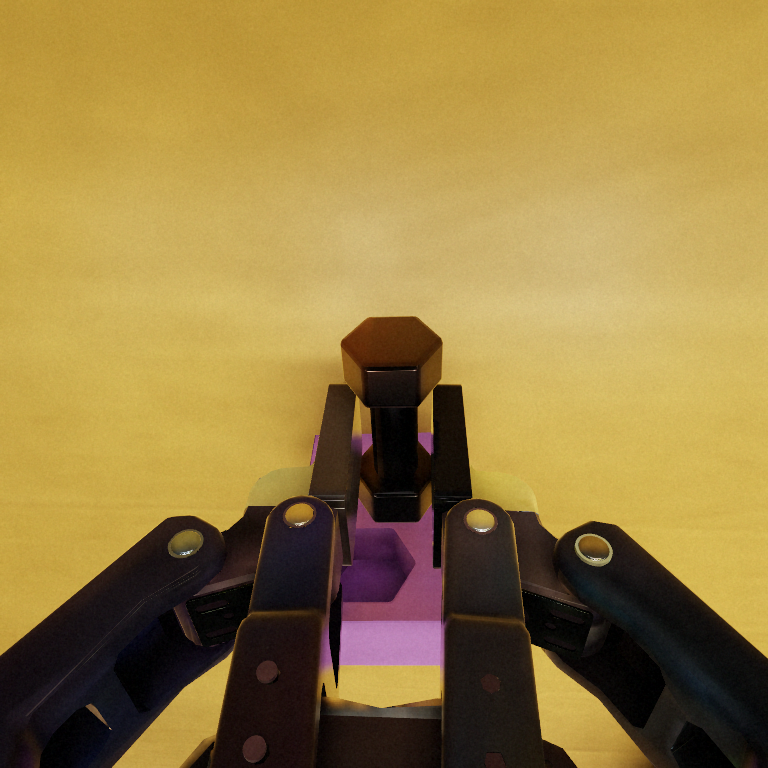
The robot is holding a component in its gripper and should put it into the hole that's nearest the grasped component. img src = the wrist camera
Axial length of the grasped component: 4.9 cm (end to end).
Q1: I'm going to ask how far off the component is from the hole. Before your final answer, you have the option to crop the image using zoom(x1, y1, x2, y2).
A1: zoom(190, 290, 560, 660)
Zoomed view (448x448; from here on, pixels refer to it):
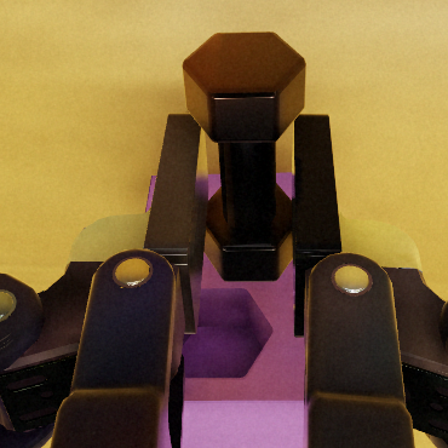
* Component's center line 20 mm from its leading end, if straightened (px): (246, 182)
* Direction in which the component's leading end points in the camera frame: [0.04, 0.78, 0.62]
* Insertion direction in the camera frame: [0.06, 0.78, 0.62]
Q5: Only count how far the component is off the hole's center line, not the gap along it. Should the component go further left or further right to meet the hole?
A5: left
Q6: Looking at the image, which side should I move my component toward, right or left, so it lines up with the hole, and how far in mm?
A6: Left, 10 mm
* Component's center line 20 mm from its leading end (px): (248, 182)
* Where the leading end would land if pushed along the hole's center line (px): (256, 328)
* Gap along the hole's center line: 28 mm
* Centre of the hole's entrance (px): (216, 330)
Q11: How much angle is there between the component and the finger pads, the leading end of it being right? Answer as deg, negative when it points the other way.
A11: 1
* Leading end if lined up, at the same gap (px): (206, 252)
